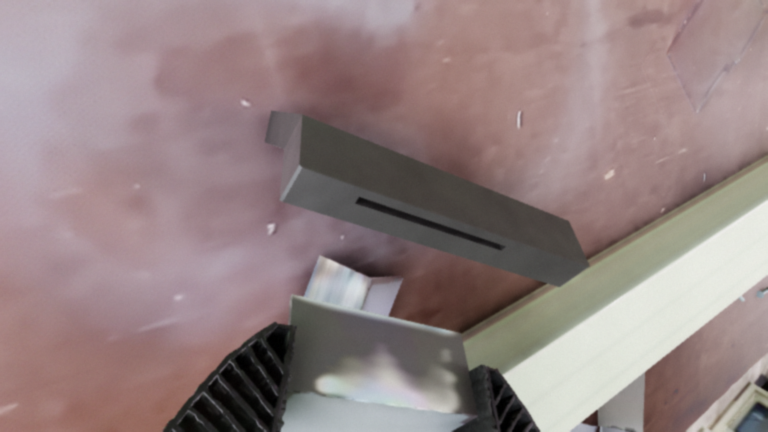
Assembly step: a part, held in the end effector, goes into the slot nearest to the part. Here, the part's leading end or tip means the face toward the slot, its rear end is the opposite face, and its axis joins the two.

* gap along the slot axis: 26.7 mm
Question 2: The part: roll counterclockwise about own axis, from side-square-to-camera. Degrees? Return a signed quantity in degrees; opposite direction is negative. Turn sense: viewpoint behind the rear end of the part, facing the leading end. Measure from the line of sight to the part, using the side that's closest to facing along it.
-32
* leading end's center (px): (382, 316)
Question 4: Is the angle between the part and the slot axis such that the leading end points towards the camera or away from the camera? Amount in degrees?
away, 1 deg
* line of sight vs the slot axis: 51 deg
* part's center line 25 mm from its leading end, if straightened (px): (390, 401)
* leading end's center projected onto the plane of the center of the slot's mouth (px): (376, 245)
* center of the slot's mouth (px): (436, 226)
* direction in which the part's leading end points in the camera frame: [-0.08, -0.74, 0.67]
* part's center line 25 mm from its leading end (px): (389, 401)
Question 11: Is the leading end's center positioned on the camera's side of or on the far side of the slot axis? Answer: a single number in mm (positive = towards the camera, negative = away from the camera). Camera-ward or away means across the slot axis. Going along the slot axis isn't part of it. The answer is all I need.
-5.4
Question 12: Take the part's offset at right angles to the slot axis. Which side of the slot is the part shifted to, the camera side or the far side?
The far side, 5.4 mm.
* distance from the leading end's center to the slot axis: 21.2 mm
